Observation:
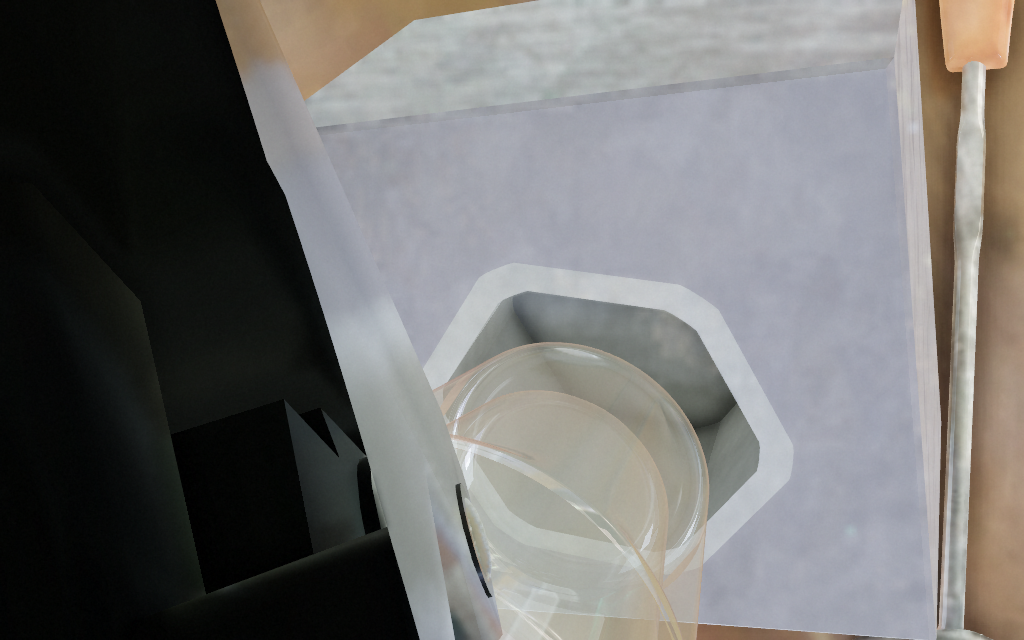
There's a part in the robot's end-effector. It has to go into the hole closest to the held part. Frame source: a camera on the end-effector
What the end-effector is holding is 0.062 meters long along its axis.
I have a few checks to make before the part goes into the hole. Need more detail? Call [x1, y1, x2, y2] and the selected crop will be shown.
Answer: [290, 70, 860, 640]
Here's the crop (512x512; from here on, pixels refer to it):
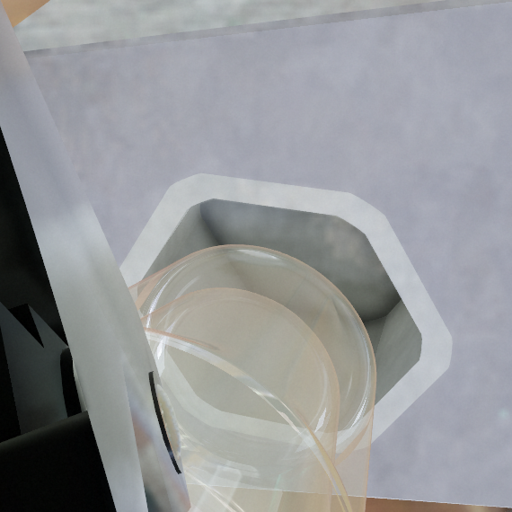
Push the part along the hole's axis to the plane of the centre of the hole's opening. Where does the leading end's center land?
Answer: (277, 306)
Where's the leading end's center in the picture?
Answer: (255, 355)
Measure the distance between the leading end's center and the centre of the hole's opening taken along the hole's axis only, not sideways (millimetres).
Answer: 12.4 mm
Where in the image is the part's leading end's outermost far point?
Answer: (213, 444)
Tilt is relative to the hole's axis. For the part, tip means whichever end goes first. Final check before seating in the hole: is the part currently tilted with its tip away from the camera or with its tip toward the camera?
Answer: It is tilted with its tip 9.7° away from the camera.
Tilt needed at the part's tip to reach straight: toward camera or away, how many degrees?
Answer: Toward, 9.7°
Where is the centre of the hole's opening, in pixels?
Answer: (273, 322)
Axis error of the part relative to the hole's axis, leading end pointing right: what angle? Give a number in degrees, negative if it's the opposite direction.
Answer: +4.9
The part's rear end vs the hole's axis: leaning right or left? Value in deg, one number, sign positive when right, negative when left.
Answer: -4.9
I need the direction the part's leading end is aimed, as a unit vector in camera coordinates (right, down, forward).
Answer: [0.35, -0.34, 0.88]
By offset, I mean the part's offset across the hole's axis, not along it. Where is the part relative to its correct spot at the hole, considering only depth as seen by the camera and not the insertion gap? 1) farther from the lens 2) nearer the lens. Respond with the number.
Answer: 2
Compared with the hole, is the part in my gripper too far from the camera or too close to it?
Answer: It's too close to the camera.
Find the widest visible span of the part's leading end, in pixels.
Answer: 247 px
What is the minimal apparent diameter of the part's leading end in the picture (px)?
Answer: 206 px
